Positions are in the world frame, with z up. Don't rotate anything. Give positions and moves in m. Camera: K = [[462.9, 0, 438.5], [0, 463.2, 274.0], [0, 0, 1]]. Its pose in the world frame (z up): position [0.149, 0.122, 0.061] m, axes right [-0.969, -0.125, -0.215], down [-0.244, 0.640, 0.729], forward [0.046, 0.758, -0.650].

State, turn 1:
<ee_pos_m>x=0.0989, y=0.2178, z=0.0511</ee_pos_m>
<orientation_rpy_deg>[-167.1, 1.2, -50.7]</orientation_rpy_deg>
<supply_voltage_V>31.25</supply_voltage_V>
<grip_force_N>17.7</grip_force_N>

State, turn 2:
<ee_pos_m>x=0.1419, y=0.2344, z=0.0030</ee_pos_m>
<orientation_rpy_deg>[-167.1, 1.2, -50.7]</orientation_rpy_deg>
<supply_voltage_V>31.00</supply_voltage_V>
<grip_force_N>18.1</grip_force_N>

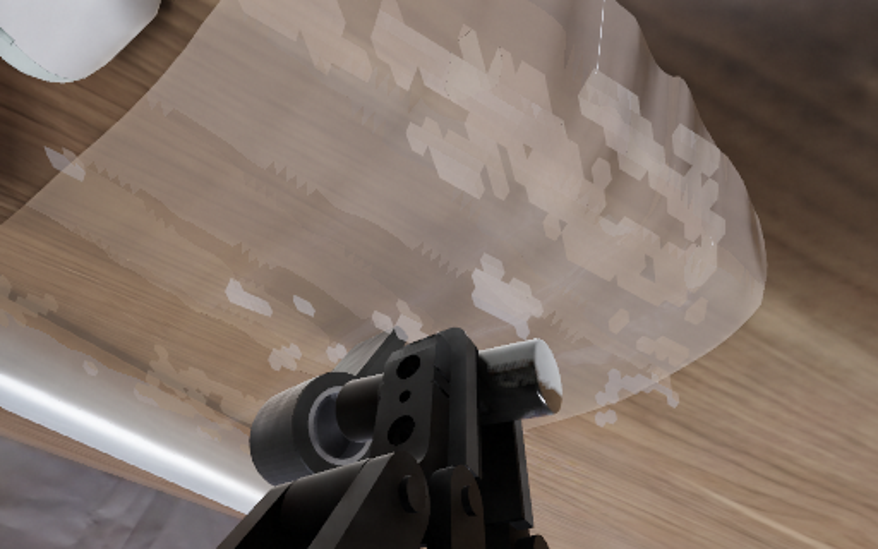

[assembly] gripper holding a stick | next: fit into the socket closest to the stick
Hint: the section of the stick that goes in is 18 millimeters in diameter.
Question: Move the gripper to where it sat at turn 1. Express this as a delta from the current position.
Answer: x=-0.0430, y=-0.0166, z=0.0481
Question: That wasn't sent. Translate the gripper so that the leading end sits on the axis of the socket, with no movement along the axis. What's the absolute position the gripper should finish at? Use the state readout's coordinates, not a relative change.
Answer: x=0.1403, y=0.2356, z=0.0049
